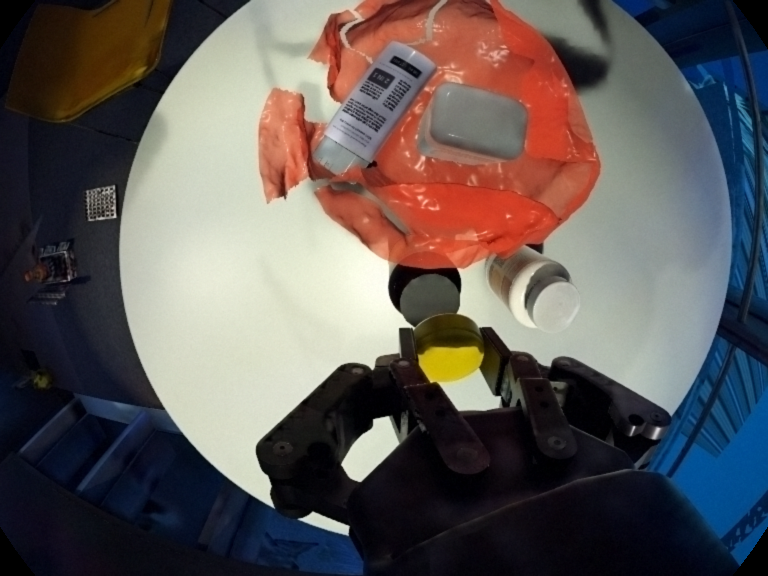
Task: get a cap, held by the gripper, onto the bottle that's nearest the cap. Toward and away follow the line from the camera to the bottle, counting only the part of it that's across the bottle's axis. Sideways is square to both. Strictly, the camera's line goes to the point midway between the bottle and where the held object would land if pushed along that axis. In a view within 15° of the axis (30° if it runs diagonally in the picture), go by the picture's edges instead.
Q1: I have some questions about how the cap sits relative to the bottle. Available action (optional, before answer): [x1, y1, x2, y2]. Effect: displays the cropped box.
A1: [340, 260, 500, 420]
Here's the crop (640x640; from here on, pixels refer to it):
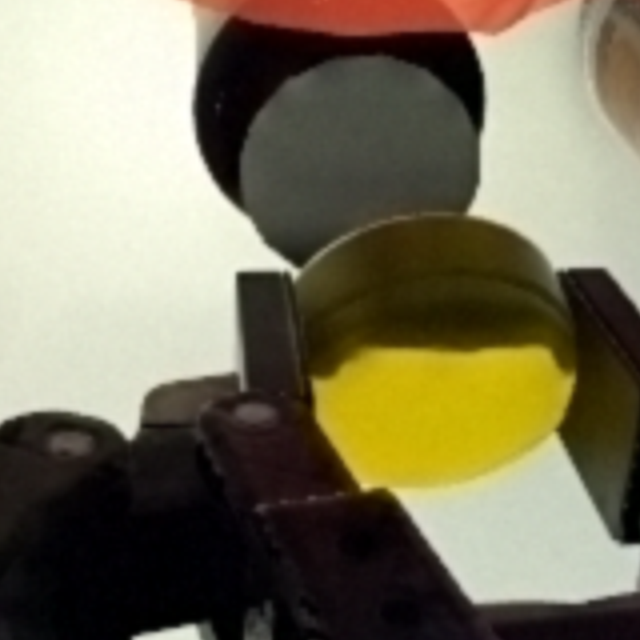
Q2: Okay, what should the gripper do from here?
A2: Tilt the cap's tail end 5° right and 17° closer to the camera, pivoting on its leading end. Move the cap 1 mm left and 15 mm closer to the camera. Then guide it straight on.
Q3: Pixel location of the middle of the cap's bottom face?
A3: (419, 320)
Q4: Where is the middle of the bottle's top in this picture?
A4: (361, 173)
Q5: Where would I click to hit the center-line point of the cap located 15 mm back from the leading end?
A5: (435, 404)
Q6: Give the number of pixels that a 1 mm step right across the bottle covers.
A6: 6.8
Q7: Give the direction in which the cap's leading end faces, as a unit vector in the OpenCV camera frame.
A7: [0.00, -0.60, 0.80]
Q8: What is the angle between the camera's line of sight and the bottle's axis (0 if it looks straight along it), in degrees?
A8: 23°
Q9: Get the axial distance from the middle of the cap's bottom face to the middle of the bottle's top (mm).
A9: 19 mm
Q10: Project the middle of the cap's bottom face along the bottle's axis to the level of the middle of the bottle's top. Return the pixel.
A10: (399, 259)
